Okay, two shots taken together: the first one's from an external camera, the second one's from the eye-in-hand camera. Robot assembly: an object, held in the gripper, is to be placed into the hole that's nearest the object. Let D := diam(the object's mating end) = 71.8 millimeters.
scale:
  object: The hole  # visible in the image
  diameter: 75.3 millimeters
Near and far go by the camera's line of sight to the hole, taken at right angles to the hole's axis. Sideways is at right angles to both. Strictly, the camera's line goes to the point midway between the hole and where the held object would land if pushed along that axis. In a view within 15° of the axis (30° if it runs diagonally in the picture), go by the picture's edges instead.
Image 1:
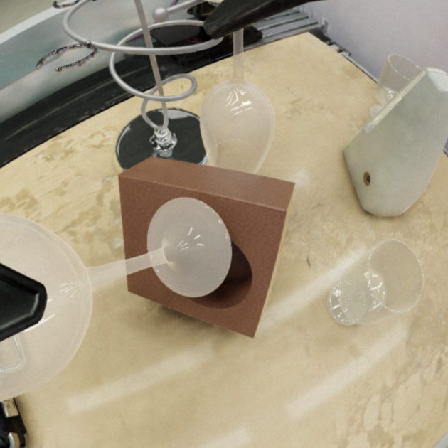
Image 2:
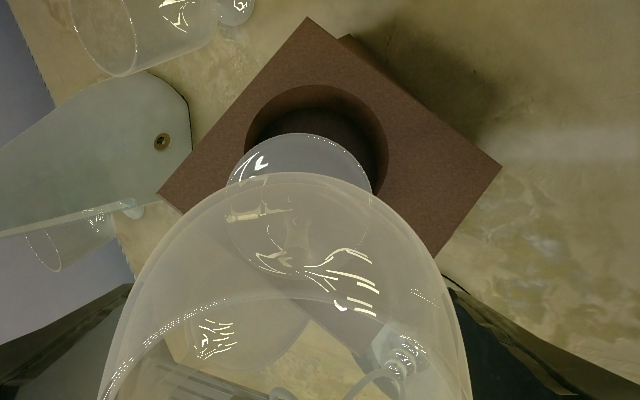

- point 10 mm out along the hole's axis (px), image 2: (317, 149)
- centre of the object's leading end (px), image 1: (187, 247)

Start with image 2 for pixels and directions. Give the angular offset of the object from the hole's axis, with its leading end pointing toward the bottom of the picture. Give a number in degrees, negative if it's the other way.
-20

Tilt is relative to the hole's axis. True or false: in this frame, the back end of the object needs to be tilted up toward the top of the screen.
True
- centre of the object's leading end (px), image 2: (298, 207)
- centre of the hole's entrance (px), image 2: (316, 154)
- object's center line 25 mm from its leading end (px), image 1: (166, 254)
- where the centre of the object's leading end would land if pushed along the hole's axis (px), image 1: (196, 237)
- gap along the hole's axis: 16.3 mm
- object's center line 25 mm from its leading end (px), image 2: (298, 219)
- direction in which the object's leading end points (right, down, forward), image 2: [-0.02, -0.21, 0.98]
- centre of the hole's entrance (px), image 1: (206, 271)

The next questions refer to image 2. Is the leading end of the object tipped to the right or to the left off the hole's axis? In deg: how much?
1 degree right

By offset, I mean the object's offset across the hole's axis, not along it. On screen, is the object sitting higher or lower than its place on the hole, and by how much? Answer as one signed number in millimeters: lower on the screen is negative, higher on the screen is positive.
-29.9 mm

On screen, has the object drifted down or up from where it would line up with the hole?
Down
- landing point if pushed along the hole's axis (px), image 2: (298, 211)

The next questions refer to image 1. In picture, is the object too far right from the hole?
No
